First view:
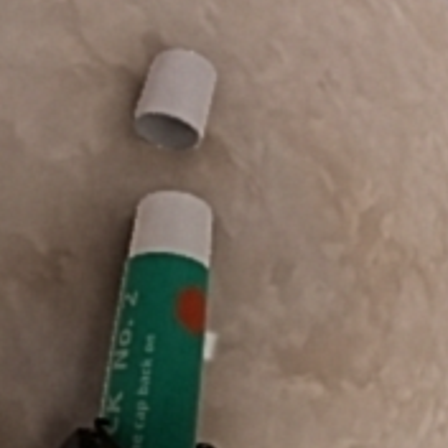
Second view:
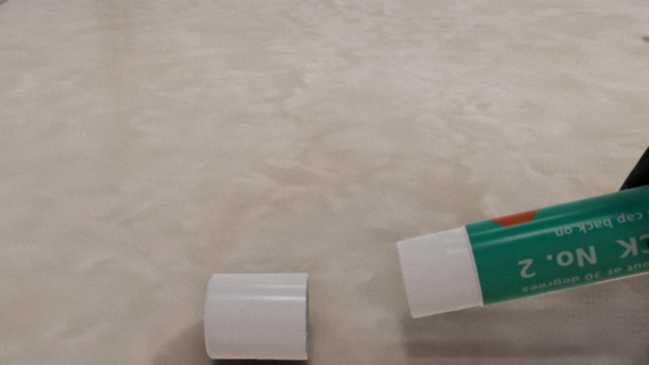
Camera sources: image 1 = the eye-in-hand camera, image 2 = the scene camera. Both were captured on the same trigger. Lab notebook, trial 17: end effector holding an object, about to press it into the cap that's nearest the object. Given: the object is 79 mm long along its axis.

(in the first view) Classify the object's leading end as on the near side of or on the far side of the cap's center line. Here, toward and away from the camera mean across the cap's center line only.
Near side
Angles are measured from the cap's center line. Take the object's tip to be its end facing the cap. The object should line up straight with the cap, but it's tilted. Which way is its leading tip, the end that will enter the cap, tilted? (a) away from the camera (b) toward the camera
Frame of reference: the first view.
a
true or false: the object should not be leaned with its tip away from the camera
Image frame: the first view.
true
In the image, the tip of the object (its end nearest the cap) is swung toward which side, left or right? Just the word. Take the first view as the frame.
left
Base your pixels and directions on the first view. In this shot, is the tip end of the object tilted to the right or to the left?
It's tilted to the left.
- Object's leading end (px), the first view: (175, 211)
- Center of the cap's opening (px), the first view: (166, 132)
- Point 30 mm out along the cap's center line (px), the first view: (136, 236)
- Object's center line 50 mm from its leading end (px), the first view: (149, 421)
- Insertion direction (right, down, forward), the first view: [0.22, -0.84, 0.50]
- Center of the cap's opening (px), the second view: (307, 316)
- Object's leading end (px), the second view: (404, 279)
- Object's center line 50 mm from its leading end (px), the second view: (624, 233)
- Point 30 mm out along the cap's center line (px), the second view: (439, 316)
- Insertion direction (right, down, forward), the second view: [-1.00, 0.00, 0.01]
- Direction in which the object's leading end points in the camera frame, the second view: [-0.97, 0.22, 0.11]
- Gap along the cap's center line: 22.3 mm
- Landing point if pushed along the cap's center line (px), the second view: (307, 279)
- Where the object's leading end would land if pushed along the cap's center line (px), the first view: (195, 133)
